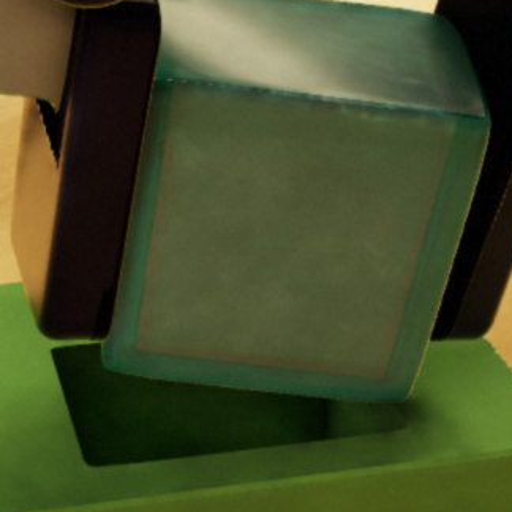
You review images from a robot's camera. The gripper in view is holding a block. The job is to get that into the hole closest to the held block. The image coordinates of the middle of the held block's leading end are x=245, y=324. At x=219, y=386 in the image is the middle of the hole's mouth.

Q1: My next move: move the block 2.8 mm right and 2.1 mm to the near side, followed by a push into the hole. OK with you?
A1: Not yet. That move goes the wrong way. Tilt the block's rear end 9° left and 7° to the far side, pivoting on its lower end. Roll it 10° counterclockwise, as seen from its rear end. Move the block 2.8 mm left and 2.1 mm to the near side. Then slide it straight in.

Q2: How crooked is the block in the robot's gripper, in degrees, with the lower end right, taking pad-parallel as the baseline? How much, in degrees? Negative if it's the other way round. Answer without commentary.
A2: 1

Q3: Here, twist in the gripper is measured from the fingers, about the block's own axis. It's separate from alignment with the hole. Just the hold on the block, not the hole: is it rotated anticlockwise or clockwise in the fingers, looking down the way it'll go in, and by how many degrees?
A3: Clockwise, 11°

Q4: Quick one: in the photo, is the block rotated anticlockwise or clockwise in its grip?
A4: It's rotated clockwise in its grip.

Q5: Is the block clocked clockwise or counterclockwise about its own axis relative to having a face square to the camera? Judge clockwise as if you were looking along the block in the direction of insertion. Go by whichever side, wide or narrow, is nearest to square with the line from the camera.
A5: counterclockwise

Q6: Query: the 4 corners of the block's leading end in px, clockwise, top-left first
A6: x=99, y=248, x=375, y=276, x=408, y=409, x=99, y=379

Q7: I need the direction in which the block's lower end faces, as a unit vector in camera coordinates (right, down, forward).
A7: [-0.12, 0.78, 0.62]

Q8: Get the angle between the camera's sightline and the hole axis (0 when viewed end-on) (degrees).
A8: 59

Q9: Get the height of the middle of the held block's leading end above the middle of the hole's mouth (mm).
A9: 6.8

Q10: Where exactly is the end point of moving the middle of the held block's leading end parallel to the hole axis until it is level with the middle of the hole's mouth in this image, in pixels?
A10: x=244, y=377

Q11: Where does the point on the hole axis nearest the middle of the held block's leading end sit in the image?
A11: x=220, y=333

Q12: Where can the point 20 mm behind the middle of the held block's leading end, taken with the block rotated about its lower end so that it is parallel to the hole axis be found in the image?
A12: x=249, y=156
